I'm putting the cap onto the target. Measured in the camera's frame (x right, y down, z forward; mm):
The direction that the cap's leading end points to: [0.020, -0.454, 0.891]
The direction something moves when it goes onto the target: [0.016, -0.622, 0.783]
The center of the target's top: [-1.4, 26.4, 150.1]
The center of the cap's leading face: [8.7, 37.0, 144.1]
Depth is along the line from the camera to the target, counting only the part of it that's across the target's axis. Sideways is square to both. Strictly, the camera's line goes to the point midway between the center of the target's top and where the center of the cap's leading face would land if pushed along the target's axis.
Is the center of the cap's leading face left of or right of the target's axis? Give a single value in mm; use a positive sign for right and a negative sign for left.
10
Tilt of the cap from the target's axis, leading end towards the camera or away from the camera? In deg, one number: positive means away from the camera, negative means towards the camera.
11
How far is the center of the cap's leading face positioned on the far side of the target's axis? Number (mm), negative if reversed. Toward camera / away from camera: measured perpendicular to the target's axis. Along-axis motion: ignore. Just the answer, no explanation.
5
